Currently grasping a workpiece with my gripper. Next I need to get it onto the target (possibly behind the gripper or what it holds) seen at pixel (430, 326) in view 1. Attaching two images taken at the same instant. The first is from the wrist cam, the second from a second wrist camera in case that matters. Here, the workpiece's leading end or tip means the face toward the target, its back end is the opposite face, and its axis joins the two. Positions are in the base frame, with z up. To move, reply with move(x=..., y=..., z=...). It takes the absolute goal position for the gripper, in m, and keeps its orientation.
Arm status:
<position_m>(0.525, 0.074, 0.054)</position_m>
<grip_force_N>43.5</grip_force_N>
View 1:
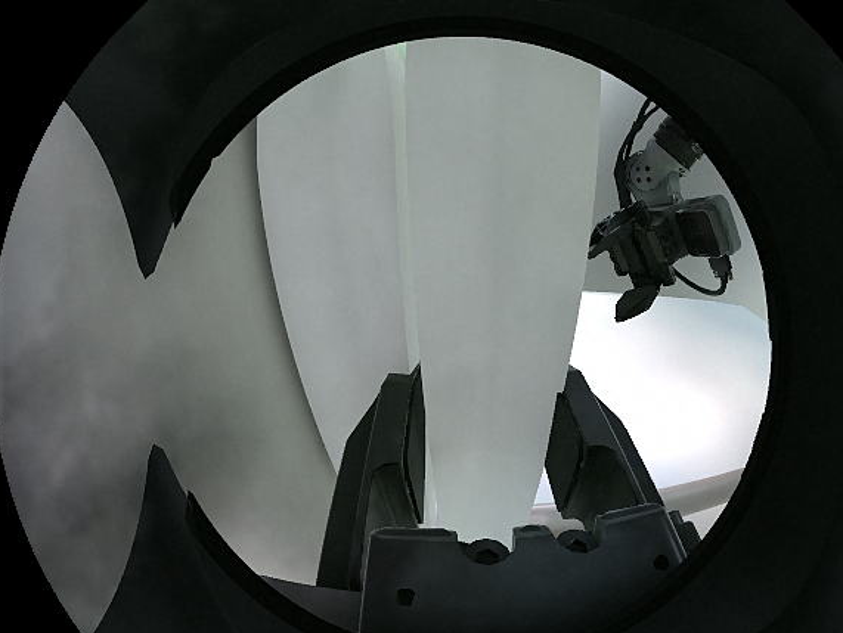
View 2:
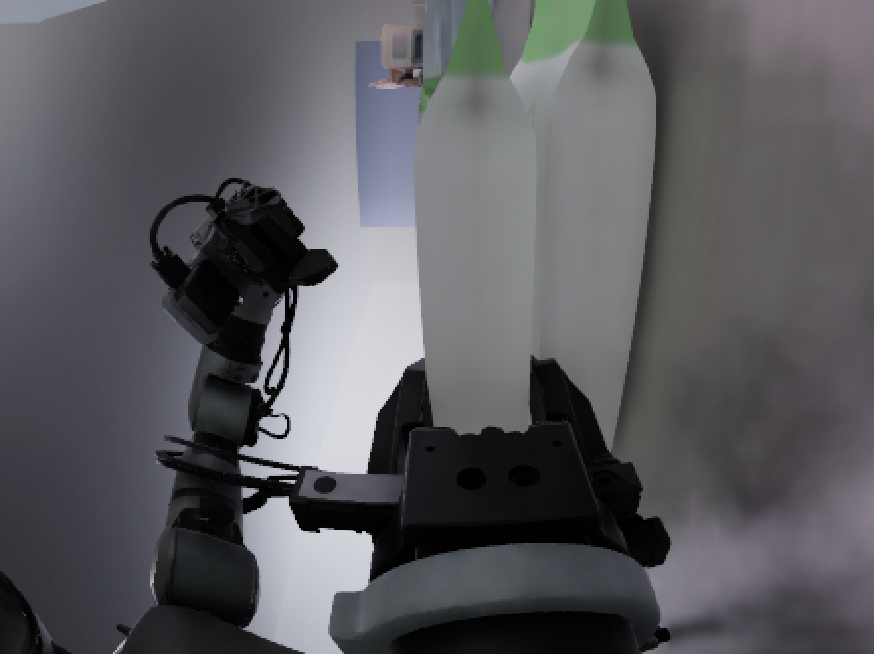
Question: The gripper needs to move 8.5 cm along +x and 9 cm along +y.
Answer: move(x=0.610, y=0.164, z=0.054)
